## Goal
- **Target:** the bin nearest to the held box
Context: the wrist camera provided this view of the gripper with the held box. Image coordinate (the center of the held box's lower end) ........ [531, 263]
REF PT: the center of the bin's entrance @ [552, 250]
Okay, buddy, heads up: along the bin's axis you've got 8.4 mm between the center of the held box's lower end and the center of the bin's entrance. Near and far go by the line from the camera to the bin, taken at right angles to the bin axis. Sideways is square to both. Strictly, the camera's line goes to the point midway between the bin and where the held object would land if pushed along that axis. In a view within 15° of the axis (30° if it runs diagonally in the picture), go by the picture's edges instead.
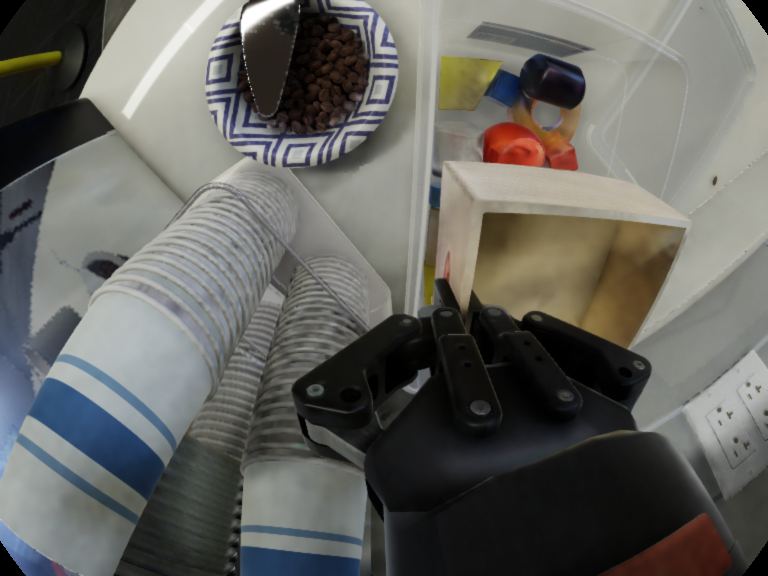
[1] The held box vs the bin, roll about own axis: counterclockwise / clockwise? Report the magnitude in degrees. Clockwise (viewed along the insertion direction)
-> 2° counterclockwise
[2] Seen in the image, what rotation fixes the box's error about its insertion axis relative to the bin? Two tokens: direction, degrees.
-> clockwise 2
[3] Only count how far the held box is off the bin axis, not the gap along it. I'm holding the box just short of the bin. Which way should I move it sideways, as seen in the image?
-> Right.
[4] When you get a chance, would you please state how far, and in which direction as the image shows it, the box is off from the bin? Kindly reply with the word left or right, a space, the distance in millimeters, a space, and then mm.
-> left 17 mm
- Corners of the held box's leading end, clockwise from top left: [442, 160], [630, 180], [577, 327], [428, 338]
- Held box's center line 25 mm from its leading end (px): [546, 284]
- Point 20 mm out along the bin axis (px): [564, 266]
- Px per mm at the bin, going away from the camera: 1.0
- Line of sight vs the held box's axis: 41°
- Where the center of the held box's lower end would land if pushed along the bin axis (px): [526, 256]
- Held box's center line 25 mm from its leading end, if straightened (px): [546, 285]
